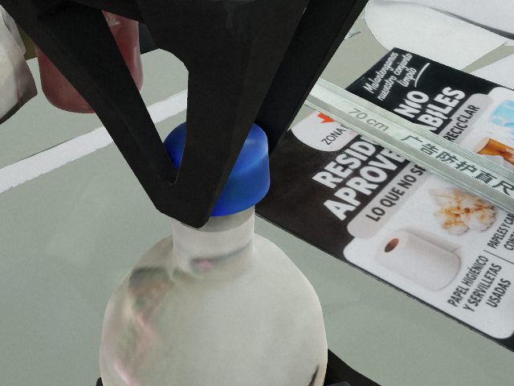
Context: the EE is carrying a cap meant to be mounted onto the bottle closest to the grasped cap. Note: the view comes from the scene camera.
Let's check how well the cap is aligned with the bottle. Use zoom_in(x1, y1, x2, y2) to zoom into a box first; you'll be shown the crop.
zoom_in(130, 120, 300, 290)
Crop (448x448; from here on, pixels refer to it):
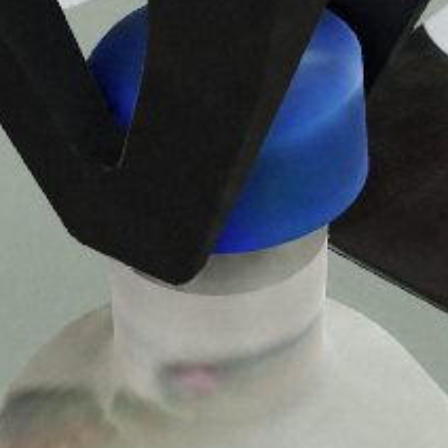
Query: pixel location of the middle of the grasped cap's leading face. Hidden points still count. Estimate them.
[234, 170]
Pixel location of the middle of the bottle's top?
[217, 221]
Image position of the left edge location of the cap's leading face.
[101, 181]
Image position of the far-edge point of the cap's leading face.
[234, 97]
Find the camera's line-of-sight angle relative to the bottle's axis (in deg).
50
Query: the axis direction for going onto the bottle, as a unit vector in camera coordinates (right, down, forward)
[-0.03, 0.78, 0.62]
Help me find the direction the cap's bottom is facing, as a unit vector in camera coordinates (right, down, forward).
[0.06, 0.80, 0.59]
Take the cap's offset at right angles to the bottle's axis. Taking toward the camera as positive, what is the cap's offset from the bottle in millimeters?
1.1 mm
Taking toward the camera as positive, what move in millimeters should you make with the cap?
-1.1 mm
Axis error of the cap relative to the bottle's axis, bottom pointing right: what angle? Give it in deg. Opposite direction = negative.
5
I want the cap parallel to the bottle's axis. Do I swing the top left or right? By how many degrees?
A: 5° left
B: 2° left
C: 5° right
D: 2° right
C
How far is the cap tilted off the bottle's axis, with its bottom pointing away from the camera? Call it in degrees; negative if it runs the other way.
-3
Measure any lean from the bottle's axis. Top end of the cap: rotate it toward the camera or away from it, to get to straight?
Toward
